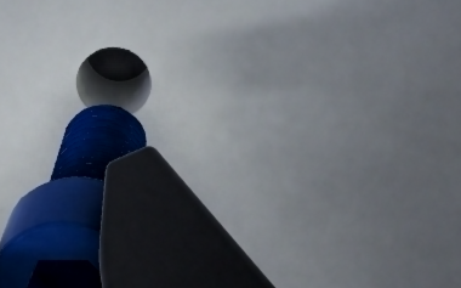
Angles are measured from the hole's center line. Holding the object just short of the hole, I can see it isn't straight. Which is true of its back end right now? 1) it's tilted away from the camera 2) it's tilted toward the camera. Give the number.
1
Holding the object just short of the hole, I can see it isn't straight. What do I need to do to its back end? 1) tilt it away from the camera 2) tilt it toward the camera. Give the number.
2
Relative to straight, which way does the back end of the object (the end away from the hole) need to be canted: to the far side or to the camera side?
Camera side
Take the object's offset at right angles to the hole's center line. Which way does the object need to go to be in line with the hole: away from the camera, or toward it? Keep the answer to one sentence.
It needs to go away from the camera.
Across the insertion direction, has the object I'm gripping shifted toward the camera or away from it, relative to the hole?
It has shifted toward the camera.
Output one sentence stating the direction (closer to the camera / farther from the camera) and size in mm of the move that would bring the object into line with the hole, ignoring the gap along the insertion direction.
Move it 1.6 mm farther from the camera.
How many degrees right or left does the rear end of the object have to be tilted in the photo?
2° right.
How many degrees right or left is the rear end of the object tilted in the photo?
2° left.
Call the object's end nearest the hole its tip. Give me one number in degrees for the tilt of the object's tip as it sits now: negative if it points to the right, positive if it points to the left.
-2°
